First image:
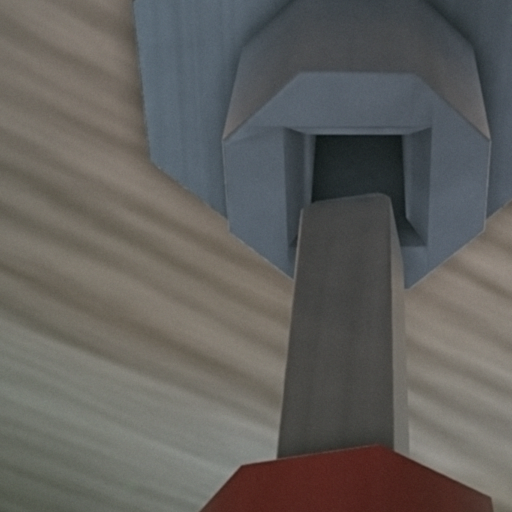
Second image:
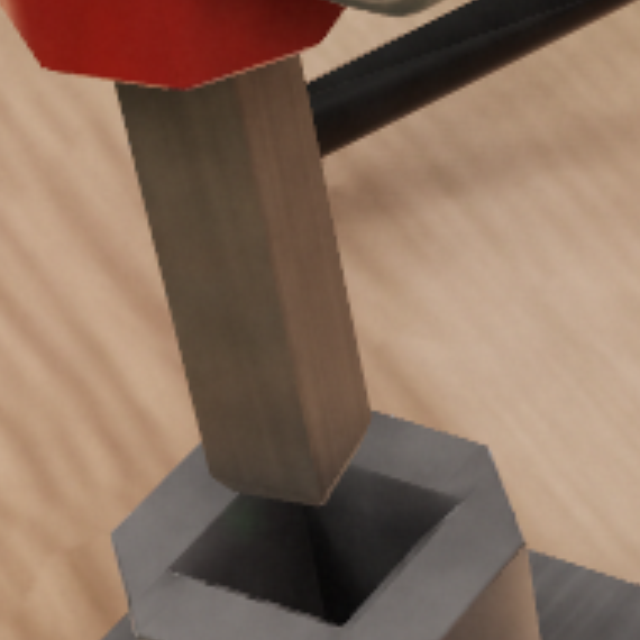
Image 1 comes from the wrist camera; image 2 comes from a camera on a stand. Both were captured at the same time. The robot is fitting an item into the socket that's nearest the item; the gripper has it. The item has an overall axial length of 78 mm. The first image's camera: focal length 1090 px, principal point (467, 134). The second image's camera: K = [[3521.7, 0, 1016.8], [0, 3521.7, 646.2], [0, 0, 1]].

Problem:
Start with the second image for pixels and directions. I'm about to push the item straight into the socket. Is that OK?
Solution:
Not yet. Twist the item 10 deg clockwise, as seen from its tail end. Then slide it straight in.
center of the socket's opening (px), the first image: (358, 188)
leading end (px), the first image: (353, 223)
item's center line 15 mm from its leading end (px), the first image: (349, 339)
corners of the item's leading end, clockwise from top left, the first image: (304, 195), (386, 183), (400, 249), (321, 261)
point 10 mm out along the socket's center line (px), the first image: (357, 253)
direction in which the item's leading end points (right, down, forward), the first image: [-0.07, -0.52, 0.85]
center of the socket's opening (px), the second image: (316, 535)
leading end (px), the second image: (296, 470)
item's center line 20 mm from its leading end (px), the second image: (237, 203)
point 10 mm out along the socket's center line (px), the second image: (291, 409)
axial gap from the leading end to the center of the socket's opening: 5.3 mm
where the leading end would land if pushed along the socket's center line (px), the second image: (310, 535)
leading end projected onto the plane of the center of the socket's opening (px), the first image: (354, 190)
